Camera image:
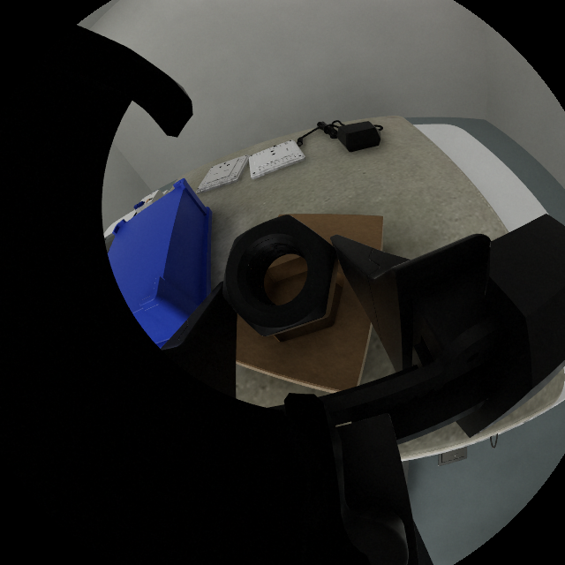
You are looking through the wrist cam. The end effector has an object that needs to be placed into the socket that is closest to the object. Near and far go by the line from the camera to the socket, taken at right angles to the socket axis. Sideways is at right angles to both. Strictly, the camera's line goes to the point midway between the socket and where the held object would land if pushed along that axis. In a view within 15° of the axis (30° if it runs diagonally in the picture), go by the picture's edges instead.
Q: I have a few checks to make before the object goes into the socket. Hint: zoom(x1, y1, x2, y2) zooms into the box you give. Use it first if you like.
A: zoom(190, 150, 390, 350)
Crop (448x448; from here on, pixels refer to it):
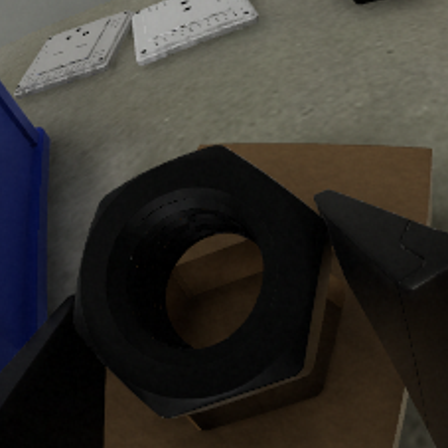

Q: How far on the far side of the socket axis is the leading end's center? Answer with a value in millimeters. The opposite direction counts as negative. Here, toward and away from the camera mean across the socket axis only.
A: +1.1

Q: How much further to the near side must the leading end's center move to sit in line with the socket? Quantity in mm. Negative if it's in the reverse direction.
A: +1.1

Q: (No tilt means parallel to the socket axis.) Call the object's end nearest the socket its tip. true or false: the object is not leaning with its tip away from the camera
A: false

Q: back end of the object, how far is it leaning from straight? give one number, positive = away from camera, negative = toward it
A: -22°

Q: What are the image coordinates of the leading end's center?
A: [223, 295]

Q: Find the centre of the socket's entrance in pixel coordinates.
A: [237, 323]

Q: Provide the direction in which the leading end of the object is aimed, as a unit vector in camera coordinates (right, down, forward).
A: [0.29, 0.15, 0.95]

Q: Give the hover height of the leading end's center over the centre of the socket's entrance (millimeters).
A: 13.5 mm

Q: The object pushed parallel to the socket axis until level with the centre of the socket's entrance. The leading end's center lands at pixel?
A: [237, 320]

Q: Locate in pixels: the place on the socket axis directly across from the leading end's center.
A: [223, 298]

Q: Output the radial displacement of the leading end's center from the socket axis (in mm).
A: 1.1 mm
